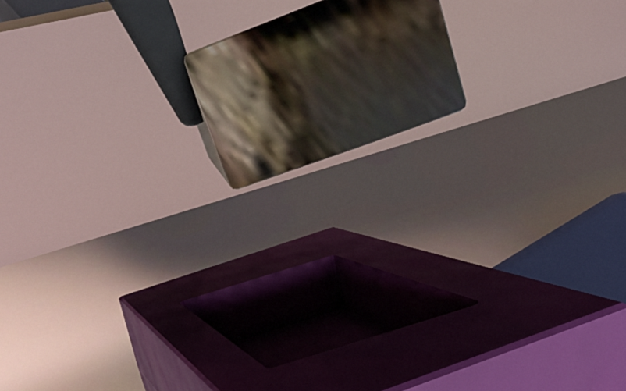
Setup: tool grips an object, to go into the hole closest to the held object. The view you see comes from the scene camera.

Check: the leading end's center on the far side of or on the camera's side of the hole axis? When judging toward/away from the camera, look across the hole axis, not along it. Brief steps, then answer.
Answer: Leading end at (314, 141), hole at (308, 302)
Gap along the axis ≈ 27.6 mm
Pushed straight in, it lands at (343, 298)
Its miss has a component of 3.0 px towards the camera
Scale that way ≈ 1.92 px/mm
Offset = 3.0 / 1.92 = 1.6 mm
Answer: Camera's side

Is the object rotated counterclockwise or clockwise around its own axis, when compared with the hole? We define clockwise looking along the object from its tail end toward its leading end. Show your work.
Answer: Across its leading end, its midline runs from (219, 176) to (413, 105)
Matched to the hole, that would run from (225, 178) to (400, 106)
So it's rolled about 16° clockwise
Answer: Clockwise

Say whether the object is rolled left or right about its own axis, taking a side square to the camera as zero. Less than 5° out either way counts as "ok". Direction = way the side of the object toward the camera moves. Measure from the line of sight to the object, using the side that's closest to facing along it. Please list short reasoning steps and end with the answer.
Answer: Across its leading end, its midline runs from (219, 176) to (413, 105)
Square to the camera, that would run from (219, 173) to (417, 107)
So it's rolled about 10° right
Answer: Right

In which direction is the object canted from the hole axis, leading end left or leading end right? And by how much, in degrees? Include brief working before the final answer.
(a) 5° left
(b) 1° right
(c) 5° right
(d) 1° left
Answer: Leading end at (314, 141)
20 mm back along its center line: (278, 17)
If it were straight, that would be at (291, 13)
The difference has a component of 13.1 px left
At about 6.74 px/mm, that's 13.1 / 6.74 = 1.9 mm
Its tail end leans asin(1.9 / 20) = 5° that way, so its leading end points right
Answer: c
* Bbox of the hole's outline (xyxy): [179, 252, 480, 375]
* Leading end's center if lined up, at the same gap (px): (277, 149)
